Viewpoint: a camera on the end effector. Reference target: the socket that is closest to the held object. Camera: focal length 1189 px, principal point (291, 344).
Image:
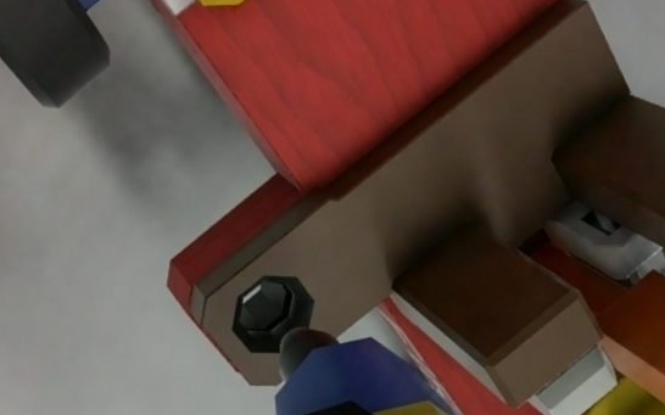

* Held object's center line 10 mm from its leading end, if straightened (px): (328, 378)
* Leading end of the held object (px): (297, 343)
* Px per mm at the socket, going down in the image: 6.4
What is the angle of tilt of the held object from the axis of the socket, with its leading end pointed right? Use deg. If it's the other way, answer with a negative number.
2
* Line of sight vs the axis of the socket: 30 degrees
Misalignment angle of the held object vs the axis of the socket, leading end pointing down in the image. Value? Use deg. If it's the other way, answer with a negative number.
-2
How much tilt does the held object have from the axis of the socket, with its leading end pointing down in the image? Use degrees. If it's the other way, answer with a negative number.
-2
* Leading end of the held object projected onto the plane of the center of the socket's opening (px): (238, 275)
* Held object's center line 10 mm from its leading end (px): (325, 380)
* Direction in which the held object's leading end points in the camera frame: [-0.32, -0.43, 0.85]
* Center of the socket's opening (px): (273, 315)
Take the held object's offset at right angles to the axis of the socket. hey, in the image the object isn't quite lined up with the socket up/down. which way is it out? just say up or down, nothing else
up
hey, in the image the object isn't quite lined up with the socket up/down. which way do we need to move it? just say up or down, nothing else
down
